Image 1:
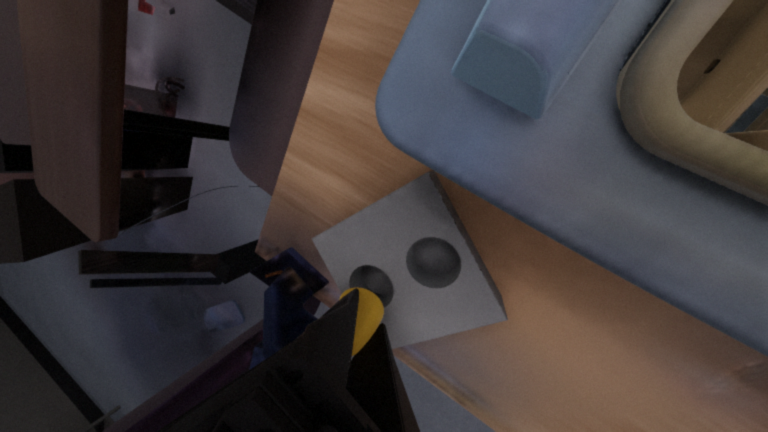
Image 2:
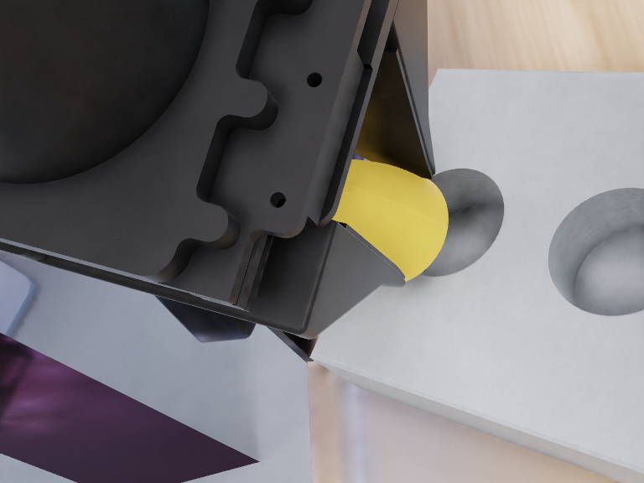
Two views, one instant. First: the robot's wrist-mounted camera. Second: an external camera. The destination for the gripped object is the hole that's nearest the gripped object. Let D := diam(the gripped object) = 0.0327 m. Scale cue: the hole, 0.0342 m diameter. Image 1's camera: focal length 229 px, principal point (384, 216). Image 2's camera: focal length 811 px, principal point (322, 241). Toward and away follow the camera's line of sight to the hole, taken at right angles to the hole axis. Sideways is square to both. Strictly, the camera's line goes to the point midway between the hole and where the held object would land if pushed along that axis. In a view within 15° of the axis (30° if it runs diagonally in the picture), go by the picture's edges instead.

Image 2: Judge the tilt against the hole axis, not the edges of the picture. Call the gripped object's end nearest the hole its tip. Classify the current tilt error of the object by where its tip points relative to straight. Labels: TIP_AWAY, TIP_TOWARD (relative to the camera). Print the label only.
TIP_AWAY

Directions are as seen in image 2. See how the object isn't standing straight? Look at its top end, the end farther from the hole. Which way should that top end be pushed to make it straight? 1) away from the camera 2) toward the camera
1

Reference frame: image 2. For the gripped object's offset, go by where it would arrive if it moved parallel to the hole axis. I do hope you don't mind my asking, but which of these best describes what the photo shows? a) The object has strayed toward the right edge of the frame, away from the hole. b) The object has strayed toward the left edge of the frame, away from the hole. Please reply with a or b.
b

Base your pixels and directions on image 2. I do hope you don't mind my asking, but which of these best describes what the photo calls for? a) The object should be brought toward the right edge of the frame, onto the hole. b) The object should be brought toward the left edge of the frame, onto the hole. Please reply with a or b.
a

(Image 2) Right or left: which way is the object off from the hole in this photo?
It's off to the left.

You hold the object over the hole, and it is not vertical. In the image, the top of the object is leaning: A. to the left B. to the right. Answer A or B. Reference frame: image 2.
A
